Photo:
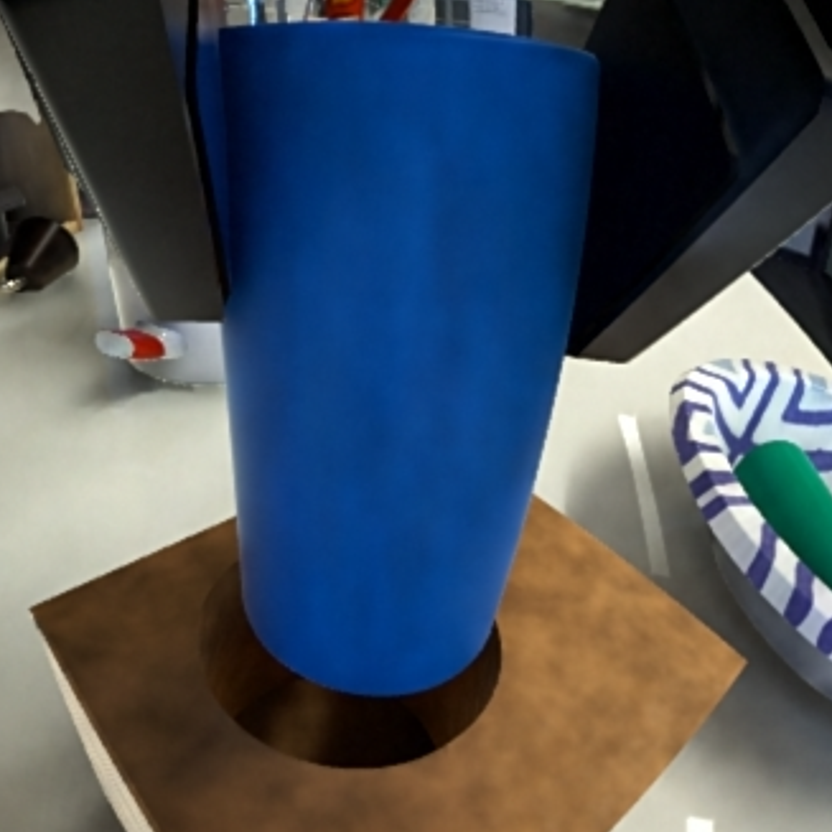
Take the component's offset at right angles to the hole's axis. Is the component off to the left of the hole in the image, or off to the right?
It's off to the right.

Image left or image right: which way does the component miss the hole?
Image right

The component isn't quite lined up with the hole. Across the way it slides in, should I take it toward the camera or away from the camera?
toward
